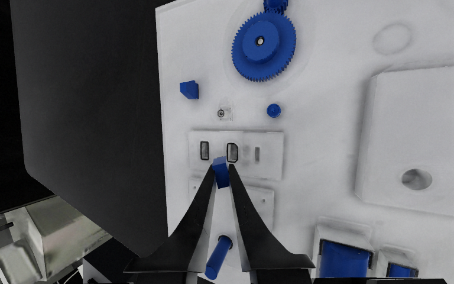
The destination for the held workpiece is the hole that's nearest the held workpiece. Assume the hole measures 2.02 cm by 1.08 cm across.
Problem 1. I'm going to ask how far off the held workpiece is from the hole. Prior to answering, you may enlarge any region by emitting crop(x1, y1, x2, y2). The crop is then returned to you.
crop(180, 120, 280, 220)
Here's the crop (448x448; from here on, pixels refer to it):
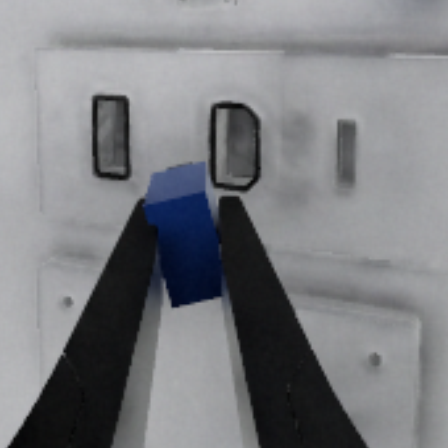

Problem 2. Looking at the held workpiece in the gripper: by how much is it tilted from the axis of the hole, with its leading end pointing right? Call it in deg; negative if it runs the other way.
-21

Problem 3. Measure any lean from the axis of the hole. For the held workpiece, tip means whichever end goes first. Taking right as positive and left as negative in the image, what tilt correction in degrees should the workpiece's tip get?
21°

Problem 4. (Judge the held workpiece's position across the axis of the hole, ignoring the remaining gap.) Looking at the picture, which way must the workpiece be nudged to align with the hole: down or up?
Up

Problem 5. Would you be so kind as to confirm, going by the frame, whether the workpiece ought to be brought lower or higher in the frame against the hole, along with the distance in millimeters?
Higher, 6.4 mm

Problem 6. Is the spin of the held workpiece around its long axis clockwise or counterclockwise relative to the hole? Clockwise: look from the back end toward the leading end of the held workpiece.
counterclockwise

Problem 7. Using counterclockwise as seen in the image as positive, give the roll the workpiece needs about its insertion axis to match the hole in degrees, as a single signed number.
-13

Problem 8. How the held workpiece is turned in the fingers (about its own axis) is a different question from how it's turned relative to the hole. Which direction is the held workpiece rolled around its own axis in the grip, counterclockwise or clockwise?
counterclockwise

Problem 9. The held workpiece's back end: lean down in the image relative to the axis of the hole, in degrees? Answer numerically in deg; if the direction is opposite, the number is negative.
+5

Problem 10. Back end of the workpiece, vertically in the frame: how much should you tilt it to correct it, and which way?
5°, up
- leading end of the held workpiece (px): (192, 198)
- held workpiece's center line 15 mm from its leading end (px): (190, 225)
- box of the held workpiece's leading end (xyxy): [166, 161, 215, 234]
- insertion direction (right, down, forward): [0.36, -0.12, 0.92]
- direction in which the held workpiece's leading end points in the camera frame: [0.00, -0.21, 0.98]
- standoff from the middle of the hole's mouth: 0.0265 m
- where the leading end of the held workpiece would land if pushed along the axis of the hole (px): (231, 171)
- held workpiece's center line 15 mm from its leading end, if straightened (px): (163, 217)
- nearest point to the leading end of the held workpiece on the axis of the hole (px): (195, 170)
